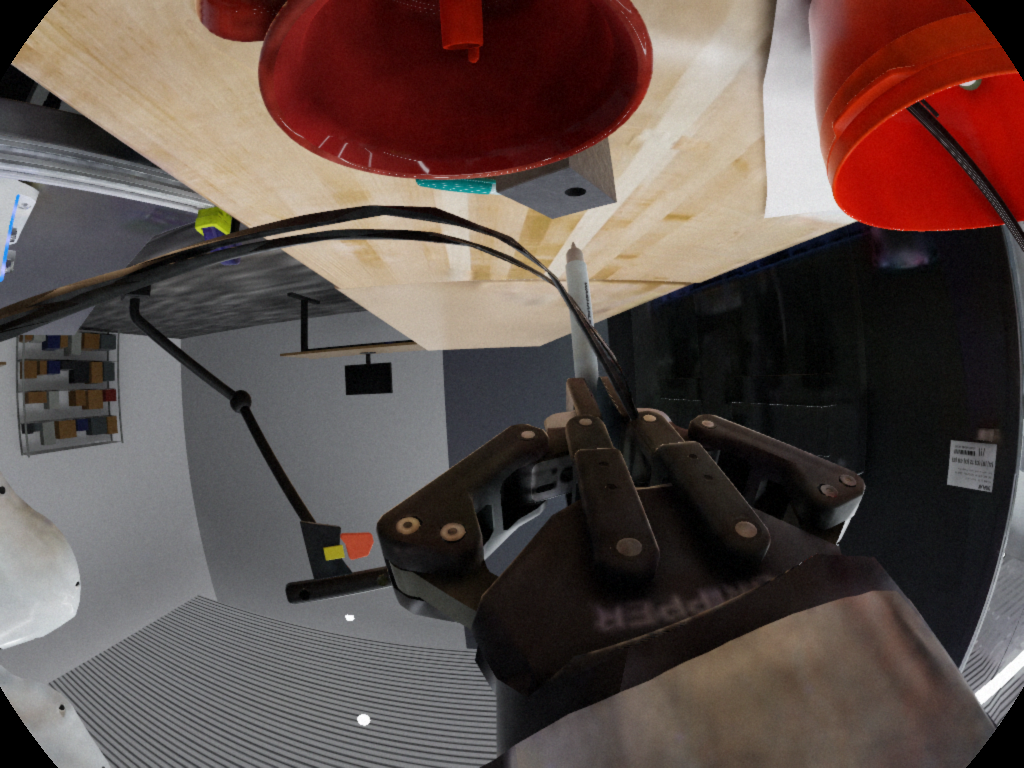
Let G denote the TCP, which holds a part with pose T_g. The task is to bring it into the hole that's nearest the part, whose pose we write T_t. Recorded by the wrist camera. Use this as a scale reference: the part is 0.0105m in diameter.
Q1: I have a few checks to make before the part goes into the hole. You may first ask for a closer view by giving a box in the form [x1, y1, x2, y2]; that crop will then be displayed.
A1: [430, 150, 630, 350]
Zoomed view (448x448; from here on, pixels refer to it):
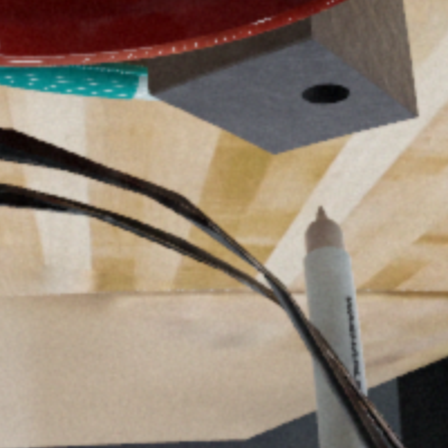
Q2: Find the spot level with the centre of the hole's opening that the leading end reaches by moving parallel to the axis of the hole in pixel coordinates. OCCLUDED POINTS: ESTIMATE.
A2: (311, 99)
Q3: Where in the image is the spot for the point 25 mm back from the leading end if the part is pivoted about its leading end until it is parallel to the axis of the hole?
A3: (328, 314)
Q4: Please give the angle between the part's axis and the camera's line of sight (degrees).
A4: 52.8
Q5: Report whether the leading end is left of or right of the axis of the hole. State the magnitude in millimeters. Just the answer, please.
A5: 3.4 mm left
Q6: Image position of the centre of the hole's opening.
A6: (325, 94)
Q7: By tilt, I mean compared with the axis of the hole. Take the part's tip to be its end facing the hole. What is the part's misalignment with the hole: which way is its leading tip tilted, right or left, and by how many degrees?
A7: Left, 2.2 degrees
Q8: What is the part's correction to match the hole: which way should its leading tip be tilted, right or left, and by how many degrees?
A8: Right, 2.2 degrees
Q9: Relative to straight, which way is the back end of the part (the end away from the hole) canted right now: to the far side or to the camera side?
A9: Camera side
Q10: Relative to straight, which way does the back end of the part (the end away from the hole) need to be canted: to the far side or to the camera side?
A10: Far side
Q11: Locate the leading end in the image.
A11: (320, 207)
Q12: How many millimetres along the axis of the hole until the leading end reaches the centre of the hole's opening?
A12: 27.1 mm
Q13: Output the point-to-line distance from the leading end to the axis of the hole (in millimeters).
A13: 4.1
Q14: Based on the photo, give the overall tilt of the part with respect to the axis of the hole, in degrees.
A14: 19.3
